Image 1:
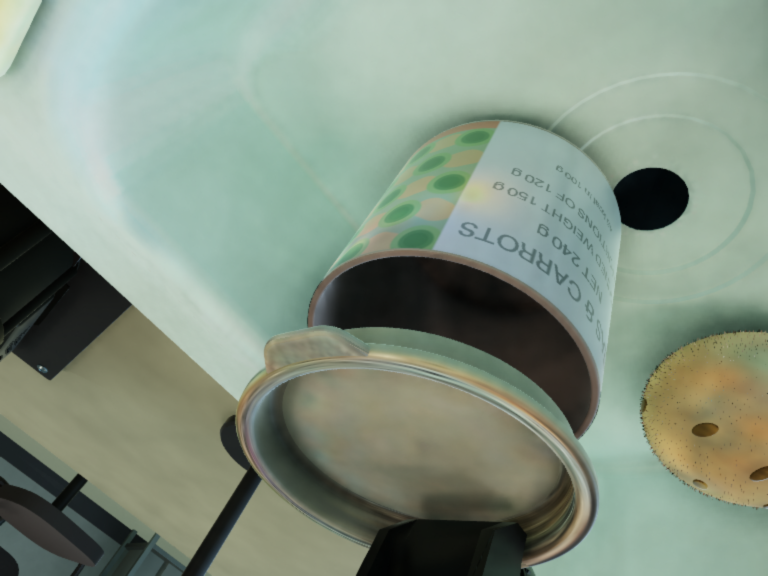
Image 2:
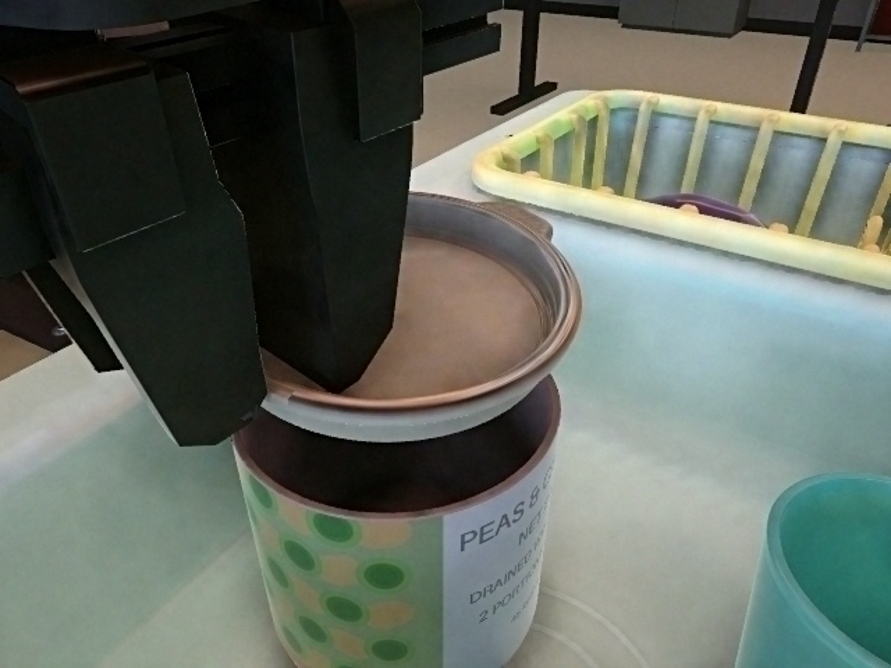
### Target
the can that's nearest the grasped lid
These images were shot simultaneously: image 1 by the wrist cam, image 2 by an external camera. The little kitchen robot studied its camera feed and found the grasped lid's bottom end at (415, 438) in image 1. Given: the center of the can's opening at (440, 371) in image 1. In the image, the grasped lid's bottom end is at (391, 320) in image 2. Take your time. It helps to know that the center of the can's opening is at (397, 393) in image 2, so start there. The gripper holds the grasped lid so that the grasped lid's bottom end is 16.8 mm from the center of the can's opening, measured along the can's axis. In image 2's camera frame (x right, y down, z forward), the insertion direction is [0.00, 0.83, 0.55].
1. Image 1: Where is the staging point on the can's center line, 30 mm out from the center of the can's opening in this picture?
(389, 498)

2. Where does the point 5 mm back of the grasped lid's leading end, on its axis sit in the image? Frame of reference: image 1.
(409, 461)

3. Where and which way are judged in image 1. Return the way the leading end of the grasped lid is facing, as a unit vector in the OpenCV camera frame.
[0.26, -0.64, 0.72]

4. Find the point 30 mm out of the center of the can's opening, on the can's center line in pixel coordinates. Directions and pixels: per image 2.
(390, 253)

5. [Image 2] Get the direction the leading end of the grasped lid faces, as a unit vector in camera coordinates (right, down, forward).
[-0.04, 0.78, 0.63]

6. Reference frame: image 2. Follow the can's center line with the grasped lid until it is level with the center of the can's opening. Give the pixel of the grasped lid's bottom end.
(394, 394)

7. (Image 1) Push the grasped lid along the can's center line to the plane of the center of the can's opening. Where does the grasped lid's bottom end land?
(441, 373)

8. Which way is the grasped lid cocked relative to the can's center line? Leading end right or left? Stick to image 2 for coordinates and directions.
left

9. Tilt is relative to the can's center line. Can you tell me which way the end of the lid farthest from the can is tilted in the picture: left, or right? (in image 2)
Right

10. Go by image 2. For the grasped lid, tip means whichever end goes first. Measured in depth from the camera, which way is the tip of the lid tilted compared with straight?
Away from the camera

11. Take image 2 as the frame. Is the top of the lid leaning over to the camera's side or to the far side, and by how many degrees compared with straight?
To the camera's side, 6 degrees.
